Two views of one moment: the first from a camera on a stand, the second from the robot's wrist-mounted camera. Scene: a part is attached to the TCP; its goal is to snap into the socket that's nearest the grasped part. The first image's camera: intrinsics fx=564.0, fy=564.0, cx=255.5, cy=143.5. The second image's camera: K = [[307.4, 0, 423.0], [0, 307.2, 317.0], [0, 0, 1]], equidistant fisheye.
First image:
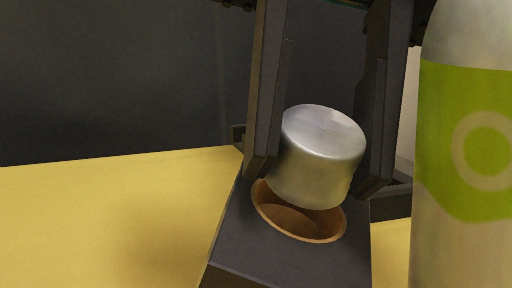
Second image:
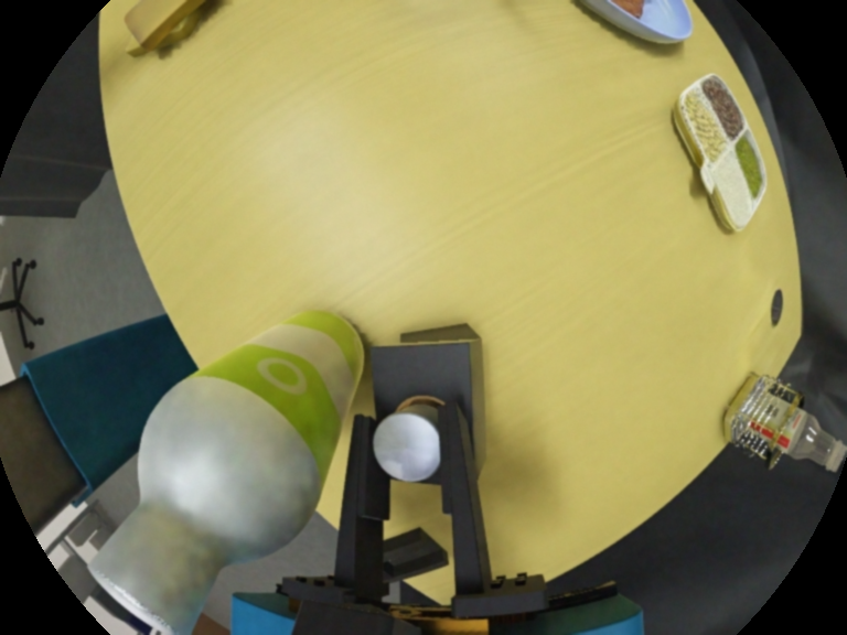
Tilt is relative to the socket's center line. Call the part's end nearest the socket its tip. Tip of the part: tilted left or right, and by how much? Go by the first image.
Right by 4°

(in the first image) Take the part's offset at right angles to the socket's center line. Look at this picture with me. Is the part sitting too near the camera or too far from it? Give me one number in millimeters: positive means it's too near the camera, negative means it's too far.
+2.0 mm

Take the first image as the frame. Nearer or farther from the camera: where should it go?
farther

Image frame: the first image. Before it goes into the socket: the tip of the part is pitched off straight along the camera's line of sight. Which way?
Away from the lens

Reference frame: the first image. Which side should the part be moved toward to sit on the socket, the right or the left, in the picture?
right

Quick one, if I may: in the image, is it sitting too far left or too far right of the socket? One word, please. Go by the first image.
left

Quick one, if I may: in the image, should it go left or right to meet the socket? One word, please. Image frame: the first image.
right
